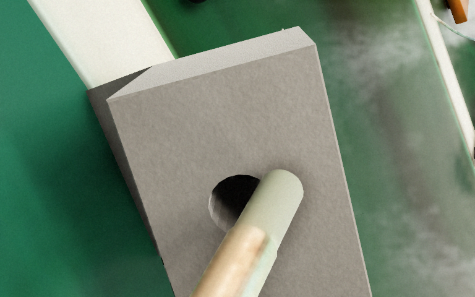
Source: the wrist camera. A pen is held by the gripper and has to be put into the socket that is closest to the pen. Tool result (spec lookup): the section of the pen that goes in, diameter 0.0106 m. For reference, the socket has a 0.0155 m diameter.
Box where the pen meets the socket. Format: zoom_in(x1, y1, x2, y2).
zoom_in(180, 40, 430, 290)
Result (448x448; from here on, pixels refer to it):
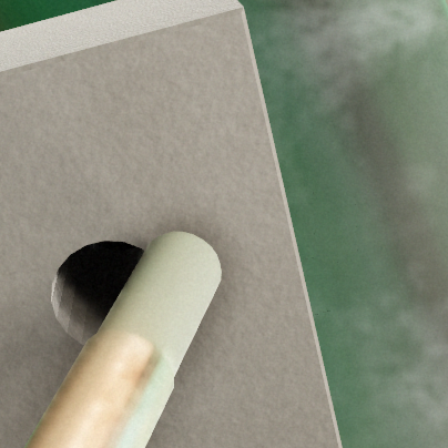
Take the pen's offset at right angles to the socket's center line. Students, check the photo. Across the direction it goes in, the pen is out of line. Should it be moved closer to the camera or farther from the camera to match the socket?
Farther
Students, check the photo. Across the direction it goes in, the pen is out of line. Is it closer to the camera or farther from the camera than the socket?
Closer
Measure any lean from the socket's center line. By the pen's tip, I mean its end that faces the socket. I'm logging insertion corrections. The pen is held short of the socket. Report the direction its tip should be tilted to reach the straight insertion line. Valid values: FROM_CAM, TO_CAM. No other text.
FROM_CAM
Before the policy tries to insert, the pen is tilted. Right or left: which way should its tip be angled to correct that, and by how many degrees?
Left, 22.4 degrees
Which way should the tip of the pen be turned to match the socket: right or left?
Left
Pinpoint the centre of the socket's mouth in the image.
x=111, y=297
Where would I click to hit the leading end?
x=187, y=257
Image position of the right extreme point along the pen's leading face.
x=225, y=268
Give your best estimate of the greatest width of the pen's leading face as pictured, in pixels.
79 px
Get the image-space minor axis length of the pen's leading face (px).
53 px
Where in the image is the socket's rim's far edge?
x=112, y=351
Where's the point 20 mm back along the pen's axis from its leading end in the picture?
x=122, y=378
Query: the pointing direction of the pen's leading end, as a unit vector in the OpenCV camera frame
[0.41, -0.60, 0.68]
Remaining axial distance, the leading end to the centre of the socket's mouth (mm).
4 mm
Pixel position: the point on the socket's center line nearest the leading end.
x=109, y=311
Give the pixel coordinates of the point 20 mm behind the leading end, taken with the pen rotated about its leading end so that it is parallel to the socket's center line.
x=195, y=329
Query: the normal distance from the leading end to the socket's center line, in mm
12 mm
